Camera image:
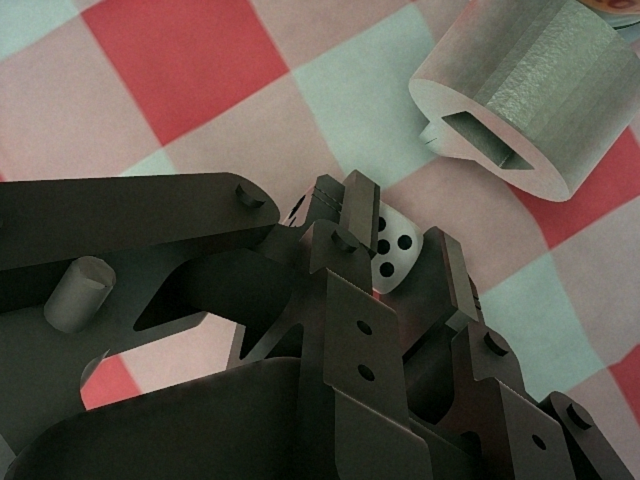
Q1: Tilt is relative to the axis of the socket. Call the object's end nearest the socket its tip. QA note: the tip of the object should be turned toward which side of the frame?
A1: Right
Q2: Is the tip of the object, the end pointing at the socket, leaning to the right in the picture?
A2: No
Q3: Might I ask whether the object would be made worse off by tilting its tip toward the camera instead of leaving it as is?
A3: No
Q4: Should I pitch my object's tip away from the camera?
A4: No.
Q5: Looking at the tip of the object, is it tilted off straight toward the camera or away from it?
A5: Away
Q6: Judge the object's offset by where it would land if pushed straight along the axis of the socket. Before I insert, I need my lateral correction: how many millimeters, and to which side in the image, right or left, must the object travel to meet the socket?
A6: 6.5 mm, right
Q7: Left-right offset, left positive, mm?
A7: 6.5 mm
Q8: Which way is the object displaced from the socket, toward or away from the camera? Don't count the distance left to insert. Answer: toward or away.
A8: away
